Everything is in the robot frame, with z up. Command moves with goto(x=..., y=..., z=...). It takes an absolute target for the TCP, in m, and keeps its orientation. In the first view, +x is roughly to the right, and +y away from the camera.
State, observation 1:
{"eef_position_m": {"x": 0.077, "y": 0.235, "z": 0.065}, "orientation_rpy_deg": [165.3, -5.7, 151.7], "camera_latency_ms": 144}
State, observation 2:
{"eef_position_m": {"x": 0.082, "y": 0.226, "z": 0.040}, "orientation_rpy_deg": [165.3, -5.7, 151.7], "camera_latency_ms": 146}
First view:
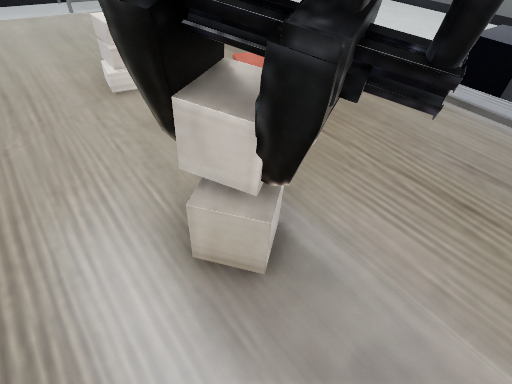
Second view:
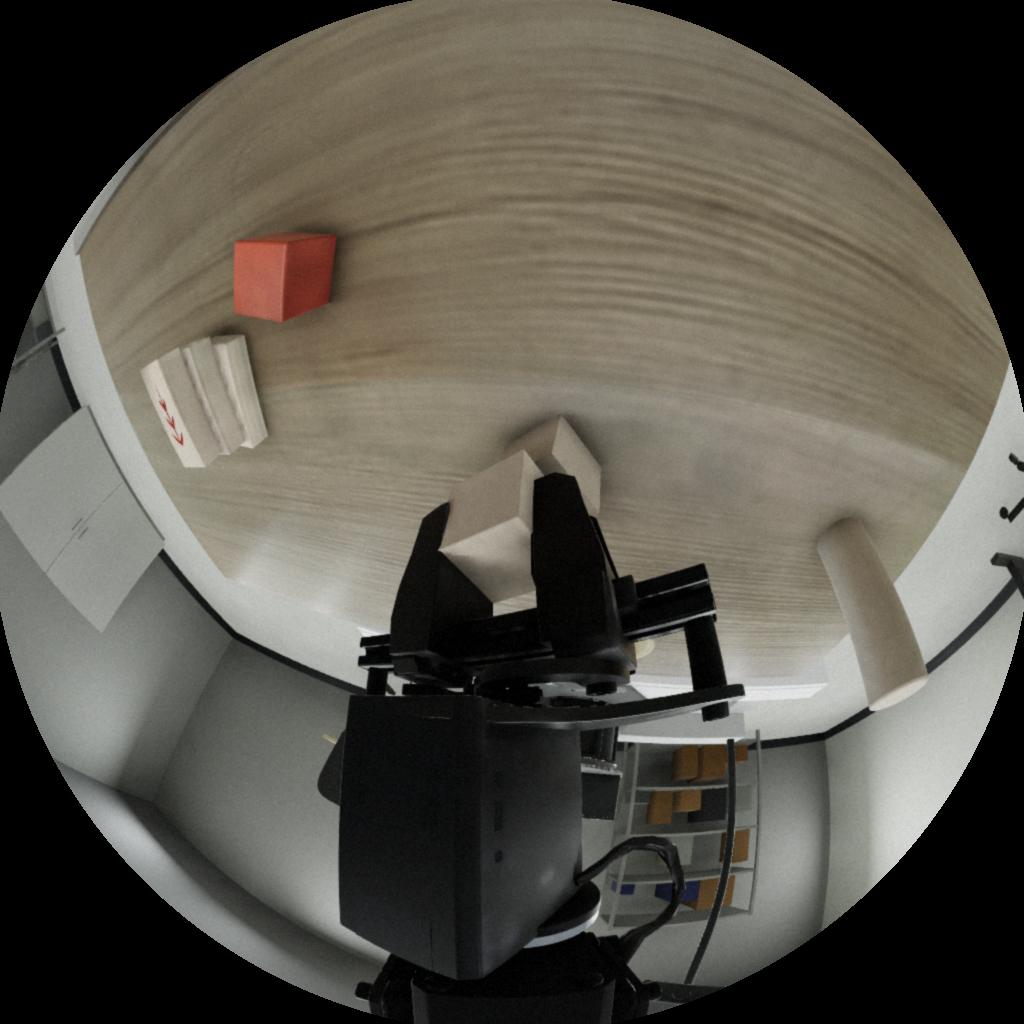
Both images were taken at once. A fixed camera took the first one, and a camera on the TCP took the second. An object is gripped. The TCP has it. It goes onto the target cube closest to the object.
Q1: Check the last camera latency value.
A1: 146 ms

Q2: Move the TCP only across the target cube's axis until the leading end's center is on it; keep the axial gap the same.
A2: goto(x=0.084, y=0.216, z=0.040)
